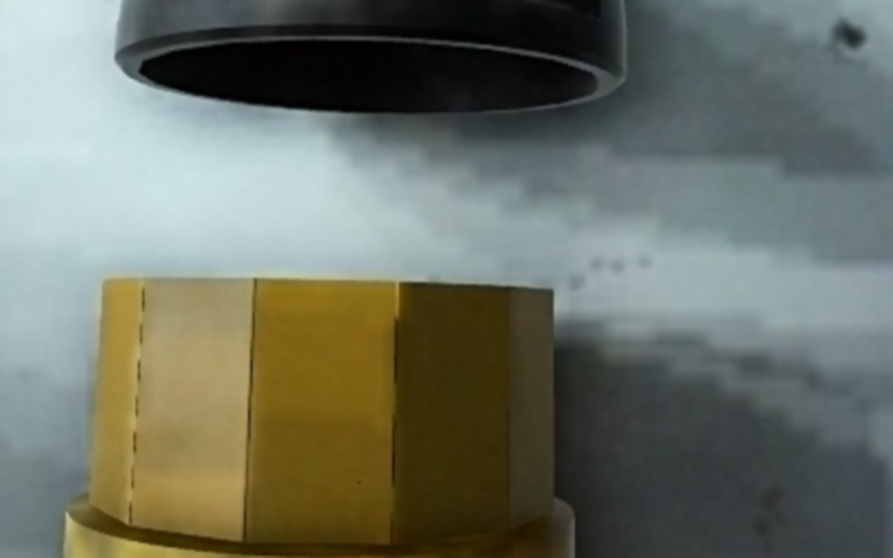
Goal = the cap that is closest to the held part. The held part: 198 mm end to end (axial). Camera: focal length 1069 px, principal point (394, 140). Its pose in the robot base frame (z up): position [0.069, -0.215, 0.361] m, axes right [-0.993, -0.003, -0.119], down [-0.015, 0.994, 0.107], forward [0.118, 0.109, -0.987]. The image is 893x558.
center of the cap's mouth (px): (370, 83)
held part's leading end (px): (331, 285)
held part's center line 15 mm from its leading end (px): (327, 432)
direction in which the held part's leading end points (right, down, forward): [0.02, -0.99, 0.16]
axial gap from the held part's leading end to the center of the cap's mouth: 21.1 mm
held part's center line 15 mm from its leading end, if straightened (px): (326, 431)
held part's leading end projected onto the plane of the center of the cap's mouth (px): (337, 85)
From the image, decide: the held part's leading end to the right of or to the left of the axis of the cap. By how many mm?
3.5 mm left
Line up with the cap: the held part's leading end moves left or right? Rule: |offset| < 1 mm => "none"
right
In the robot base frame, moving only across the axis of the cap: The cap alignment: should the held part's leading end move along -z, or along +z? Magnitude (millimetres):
1.9 mm +z
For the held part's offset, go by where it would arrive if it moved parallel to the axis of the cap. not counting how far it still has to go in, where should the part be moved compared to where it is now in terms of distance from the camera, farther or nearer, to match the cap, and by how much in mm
nearer, 2.5 mm
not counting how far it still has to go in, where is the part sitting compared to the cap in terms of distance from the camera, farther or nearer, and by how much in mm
farther, 2.5 mm
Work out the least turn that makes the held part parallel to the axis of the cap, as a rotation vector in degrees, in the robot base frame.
[-3, 0, -1]
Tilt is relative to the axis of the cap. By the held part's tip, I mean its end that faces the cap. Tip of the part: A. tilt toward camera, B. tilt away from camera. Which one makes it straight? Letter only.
A
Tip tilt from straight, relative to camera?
3° away from the camera.
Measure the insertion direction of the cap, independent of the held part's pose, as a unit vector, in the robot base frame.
[0.00, -0.98, -0.21]
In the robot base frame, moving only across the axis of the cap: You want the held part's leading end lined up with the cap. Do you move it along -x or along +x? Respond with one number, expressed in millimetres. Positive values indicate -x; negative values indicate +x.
3.8
